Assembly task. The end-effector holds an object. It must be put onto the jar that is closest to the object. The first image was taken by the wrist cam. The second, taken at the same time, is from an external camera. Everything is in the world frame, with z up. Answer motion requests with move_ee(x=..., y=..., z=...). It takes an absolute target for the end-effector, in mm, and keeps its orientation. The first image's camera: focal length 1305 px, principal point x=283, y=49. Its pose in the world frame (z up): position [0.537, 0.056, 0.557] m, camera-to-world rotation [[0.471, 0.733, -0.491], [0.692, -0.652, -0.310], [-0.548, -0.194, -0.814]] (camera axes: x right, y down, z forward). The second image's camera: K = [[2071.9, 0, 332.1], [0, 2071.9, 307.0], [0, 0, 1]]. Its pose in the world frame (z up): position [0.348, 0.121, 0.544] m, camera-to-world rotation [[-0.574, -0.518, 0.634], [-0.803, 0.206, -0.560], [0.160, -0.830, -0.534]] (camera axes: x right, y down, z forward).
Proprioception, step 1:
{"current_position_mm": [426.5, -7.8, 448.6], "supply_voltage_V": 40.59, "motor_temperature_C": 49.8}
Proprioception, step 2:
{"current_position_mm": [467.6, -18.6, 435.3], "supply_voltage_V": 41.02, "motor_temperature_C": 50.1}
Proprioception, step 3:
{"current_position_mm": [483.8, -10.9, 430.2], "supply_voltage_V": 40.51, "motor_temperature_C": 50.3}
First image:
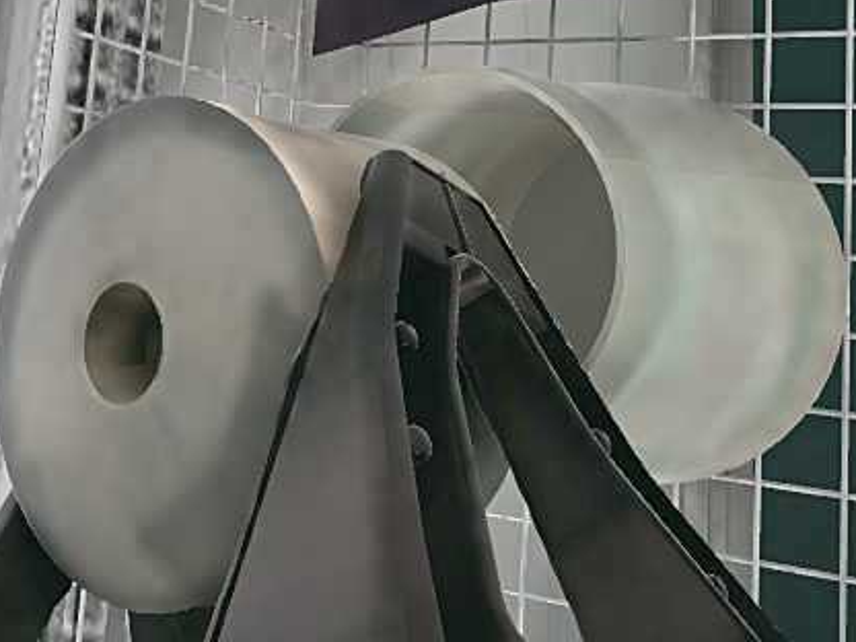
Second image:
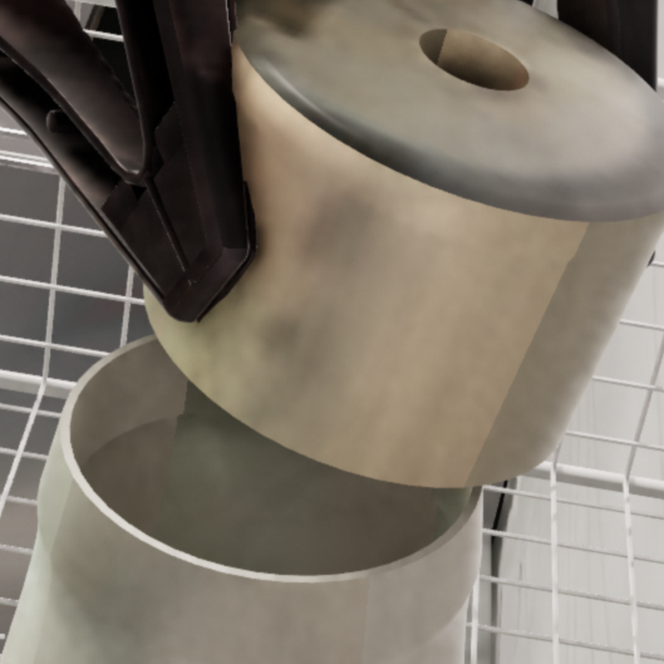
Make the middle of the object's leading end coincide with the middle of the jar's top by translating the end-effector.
move_ee(x=479.0, y=2.8, z=423.7)
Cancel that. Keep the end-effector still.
move_ee(x=483.8, y=-10.9, z=430.2)
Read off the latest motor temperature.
50.3 C
